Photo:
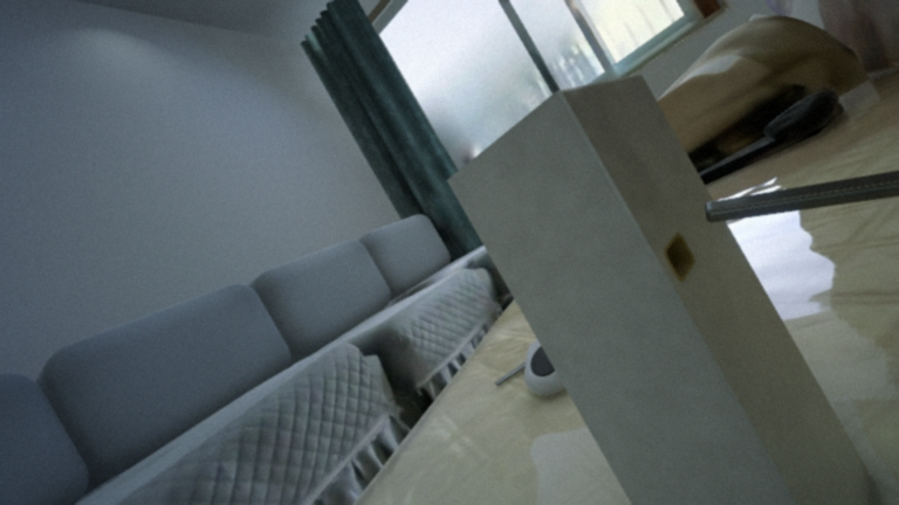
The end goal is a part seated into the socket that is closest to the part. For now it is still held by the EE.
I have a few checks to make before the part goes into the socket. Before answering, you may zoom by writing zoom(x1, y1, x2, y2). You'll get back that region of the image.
zoom(489, 0, 899, 410)
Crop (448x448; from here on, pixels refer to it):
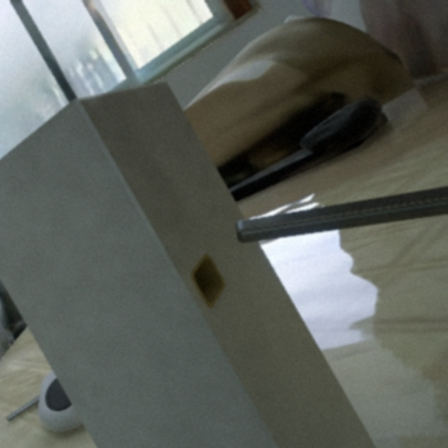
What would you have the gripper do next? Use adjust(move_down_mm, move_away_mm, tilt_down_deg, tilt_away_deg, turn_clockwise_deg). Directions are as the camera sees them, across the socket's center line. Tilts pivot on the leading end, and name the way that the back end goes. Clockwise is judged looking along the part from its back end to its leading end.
adjust(5.6, -3.8, -14, -17, 3)
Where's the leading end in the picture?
(236, 232)
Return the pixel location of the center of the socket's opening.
(208, 279)
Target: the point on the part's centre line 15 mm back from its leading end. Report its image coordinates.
(362, 213)
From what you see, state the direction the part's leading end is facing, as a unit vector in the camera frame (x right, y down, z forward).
[-0.83, 0.13, 0.55]
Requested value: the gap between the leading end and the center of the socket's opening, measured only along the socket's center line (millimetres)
5 mm
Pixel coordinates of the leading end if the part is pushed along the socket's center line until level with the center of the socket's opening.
(203, 245)
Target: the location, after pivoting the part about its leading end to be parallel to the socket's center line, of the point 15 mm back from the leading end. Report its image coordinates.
(355, 187)
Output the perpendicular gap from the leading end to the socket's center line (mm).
7 mm
